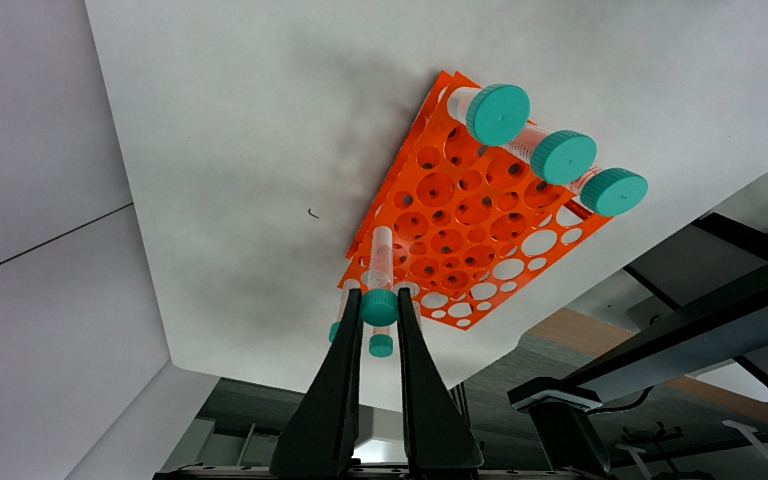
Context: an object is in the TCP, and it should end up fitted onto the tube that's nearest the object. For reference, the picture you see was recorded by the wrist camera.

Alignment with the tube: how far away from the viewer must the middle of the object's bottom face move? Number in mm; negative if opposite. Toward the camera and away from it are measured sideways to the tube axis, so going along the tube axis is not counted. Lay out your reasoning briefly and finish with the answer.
Leading end at (380, 300), tube at (380, 286)
Gap along the axis ≈ 15.7 mm
Pushed straight on, it lands at (381, 280)
Its miss has a component of 6.0 px toward the viewer
Scale that way ≈ 1.07 px/mm
Offset = 6.0 / 1.07 = 5.6 mm
Answer: 5.6
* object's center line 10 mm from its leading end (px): (379, 315)
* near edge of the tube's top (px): (380, 277)
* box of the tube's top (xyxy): [367, 277, 392, 294]
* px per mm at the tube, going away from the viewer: 1.0
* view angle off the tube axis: 48°
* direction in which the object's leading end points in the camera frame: [0.03, -0.59, 0.81]
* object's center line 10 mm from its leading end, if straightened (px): (379, 315)
